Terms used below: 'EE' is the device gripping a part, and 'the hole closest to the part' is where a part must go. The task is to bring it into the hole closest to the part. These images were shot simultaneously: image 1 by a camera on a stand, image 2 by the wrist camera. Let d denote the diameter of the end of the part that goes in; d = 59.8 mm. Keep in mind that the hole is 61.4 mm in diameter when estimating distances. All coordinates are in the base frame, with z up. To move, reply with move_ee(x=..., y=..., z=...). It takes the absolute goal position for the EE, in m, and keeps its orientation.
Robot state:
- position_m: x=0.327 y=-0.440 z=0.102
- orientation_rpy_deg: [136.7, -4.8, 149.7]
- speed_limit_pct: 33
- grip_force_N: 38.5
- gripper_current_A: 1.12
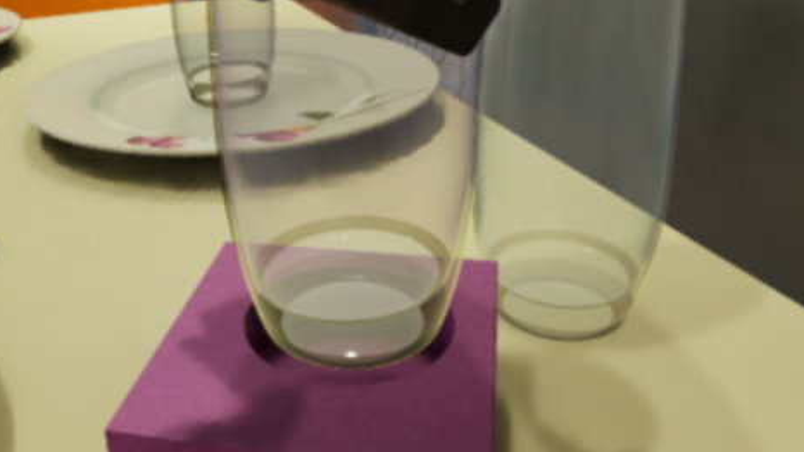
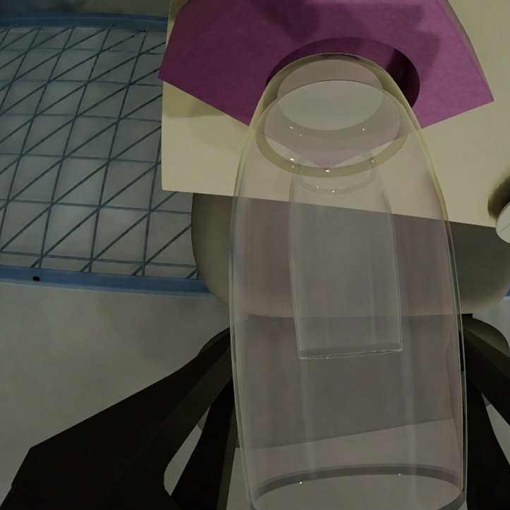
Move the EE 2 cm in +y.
move_ee(x=0.327, y=-0.420, z=0.102)
